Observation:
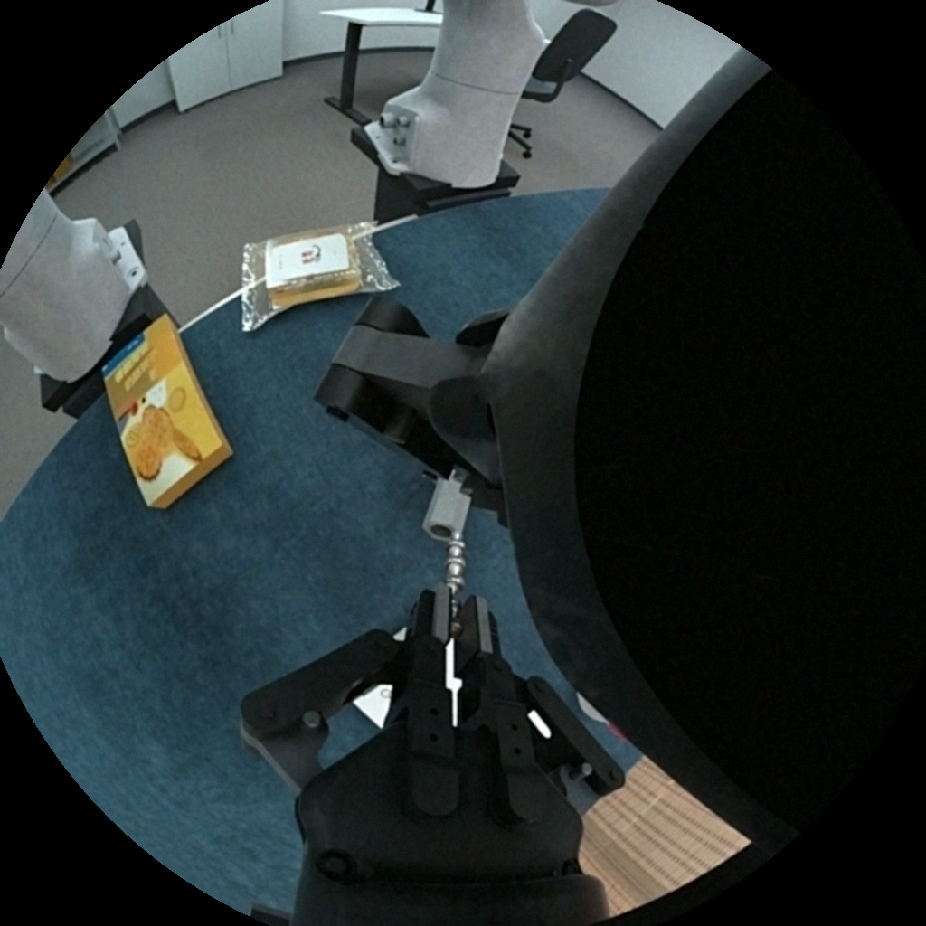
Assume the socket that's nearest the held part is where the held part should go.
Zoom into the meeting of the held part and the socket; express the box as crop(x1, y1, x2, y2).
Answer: crop(420, 490, 530, 600)
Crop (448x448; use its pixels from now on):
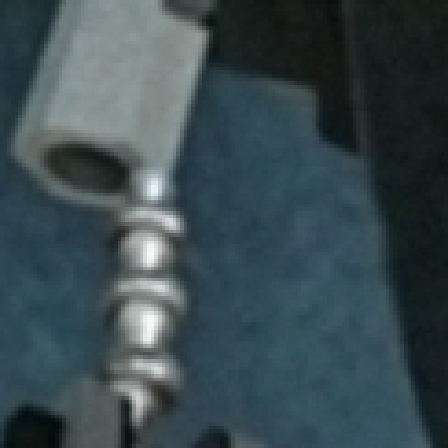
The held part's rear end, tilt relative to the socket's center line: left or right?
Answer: right
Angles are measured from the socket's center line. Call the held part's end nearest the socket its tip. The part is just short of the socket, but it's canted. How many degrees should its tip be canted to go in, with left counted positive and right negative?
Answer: -6°
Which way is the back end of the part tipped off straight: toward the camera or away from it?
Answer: The back end is tipped toward the camera.
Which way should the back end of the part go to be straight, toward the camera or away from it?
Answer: Away from the camera, by 27°.
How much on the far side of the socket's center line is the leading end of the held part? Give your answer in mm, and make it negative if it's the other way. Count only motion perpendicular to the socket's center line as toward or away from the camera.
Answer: -6.2
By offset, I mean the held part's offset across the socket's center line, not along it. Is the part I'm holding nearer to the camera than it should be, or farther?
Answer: It's nearer than it should be.
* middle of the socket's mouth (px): (87, 169)
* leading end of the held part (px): (149, 181)
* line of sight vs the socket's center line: 61 deg
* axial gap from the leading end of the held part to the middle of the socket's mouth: 2.4 mm
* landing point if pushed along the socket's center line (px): (153, 168)
